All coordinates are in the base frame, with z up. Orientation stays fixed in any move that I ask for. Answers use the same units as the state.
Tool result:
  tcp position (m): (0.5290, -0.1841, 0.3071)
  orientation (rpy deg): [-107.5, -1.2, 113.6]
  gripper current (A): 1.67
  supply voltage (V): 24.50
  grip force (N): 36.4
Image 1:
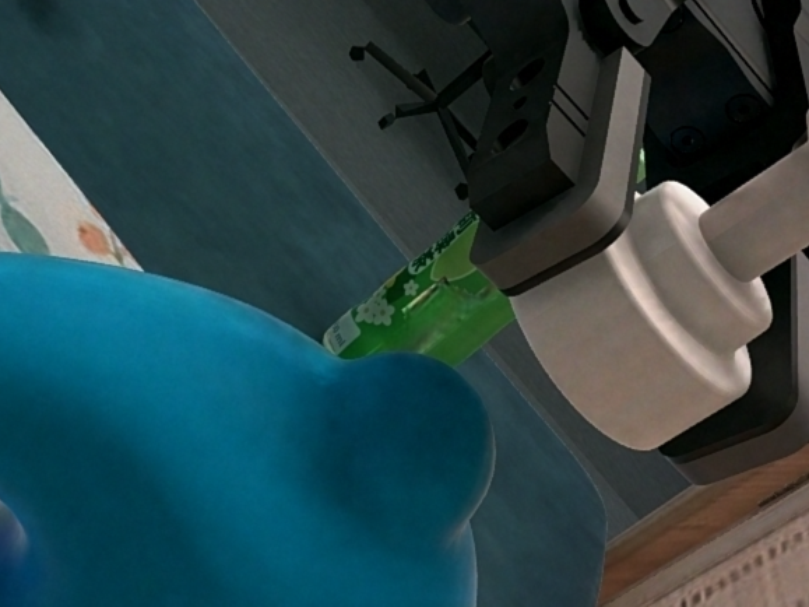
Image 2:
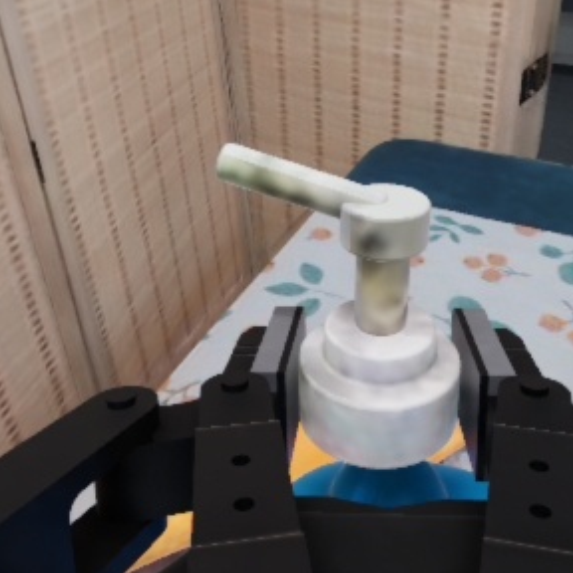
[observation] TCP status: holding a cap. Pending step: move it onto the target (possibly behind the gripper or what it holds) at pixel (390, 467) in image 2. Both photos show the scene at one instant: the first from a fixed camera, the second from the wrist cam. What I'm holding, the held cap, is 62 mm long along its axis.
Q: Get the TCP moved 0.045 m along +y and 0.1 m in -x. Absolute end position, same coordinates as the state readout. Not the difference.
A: (0.4290, -0.1391, 0.3071)
